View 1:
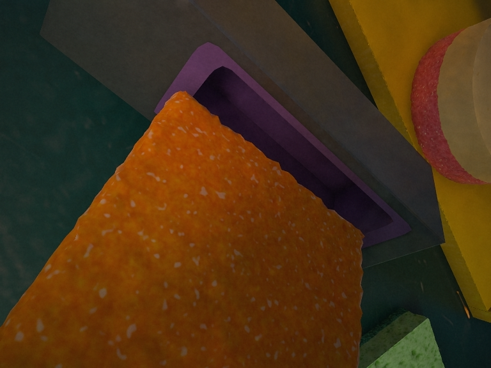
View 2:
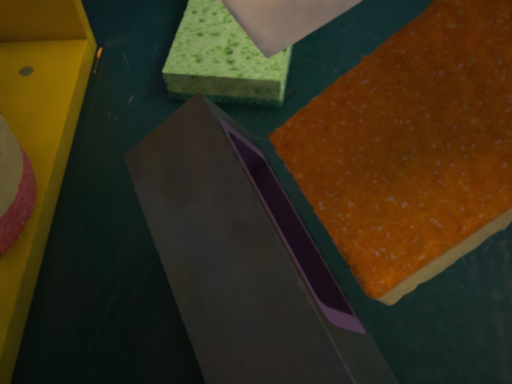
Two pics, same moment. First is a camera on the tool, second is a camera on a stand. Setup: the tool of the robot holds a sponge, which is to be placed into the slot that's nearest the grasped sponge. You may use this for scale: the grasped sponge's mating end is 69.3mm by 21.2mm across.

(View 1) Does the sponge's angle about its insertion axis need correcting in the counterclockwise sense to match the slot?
No.
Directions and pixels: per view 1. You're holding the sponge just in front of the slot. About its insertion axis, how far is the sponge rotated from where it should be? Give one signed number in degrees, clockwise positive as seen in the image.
-2°
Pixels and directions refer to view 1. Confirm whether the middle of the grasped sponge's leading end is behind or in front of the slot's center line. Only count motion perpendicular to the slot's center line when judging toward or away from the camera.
In front
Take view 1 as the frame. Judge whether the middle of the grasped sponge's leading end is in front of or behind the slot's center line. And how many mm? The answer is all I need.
2.7 mm in front
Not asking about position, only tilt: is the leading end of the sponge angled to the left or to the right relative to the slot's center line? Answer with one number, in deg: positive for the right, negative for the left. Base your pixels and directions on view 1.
0
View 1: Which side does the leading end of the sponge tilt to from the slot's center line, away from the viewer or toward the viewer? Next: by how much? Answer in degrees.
1 degree toward
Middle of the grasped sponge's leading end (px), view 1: [260, 181]
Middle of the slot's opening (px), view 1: [287, 171]
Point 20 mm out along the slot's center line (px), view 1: [275, 218]
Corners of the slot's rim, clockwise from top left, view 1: [222, 61], [396, 221], [331, 246], [171, 119]
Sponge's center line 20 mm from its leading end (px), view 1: [243, 235]
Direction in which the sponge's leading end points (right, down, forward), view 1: [0.25, -0.69, 0.67]
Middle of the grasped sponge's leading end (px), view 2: [322, 218]
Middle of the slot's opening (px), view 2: [287, 218]
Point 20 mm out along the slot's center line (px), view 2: [333, 183]
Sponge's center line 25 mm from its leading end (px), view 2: [384, 172]
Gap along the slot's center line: 10.3 mm
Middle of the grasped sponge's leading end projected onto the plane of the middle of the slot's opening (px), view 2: [298, 236]
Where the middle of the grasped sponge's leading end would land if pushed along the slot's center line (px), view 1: [267, 159]
